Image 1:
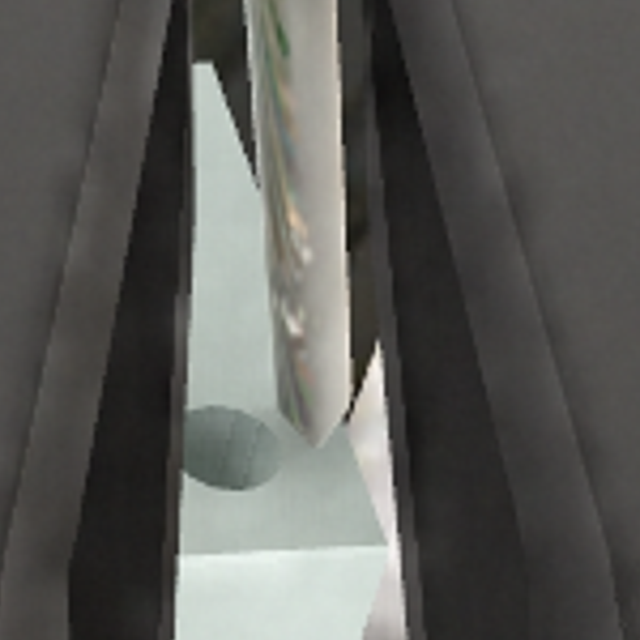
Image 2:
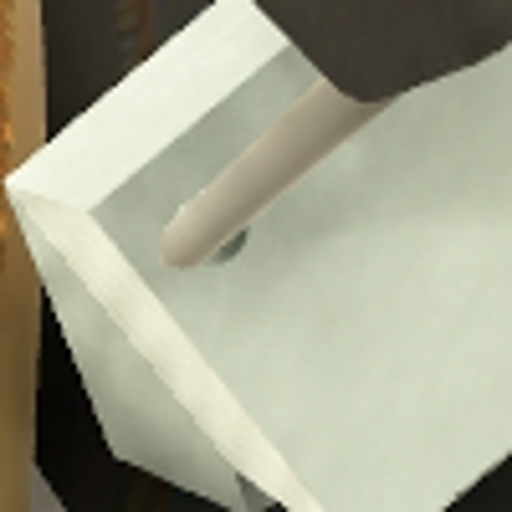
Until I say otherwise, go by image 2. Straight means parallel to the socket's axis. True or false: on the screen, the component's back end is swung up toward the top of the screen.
True
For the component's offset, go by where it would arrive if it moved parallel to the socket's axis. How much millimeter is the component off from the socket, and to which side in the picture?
4 mm to the left
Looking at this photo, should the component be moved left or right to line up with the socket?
It should be moved right.
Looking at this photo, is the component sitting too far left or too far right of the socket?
It's sitting too far left.
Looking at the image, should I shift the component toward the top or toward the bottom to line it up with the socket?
Shift it toward the top of the image.
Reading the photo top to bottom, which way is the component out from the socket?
Toward the bottom
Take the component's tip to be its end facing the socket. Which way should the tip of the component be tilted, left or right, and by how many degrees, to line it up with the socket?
Right, 6 degrees
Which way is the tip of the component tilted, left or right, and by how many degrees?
Left, 6 degrees
